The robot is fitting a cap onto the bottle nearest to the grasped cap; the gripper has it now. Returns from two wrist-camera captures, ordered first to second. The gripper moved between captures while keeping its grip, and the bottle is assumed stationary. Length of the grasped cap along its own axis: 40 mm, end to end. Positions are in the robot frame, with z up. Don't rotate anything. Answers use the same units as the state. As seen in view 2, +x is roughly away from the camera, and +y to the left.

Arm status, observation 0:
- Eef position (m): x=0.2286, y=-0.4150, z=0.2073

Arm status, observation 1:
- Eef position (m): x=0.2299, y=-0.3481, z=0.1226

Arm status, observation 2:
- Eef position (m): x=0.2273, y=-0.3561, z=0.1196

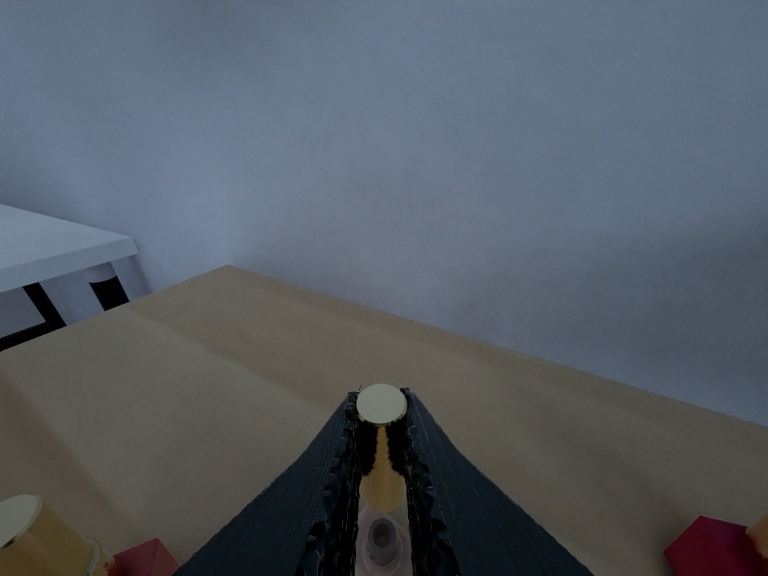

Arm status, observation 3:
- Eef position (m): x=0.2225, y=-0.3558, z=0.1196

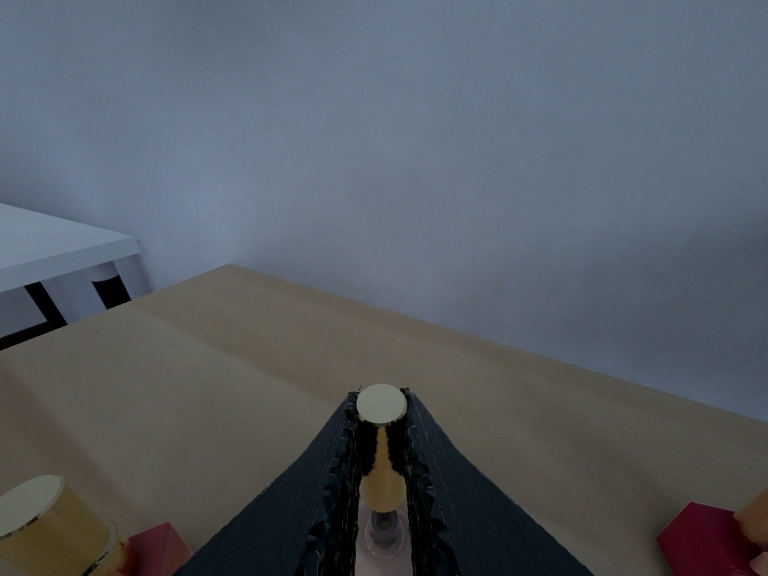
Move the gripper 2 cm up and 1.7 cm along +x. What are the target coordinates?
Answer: x=0.2395, y=-0.3558, z=0.1396
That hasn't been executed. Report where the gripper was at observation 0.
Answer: x=0.2286, y=-0.4150, z=0.2073
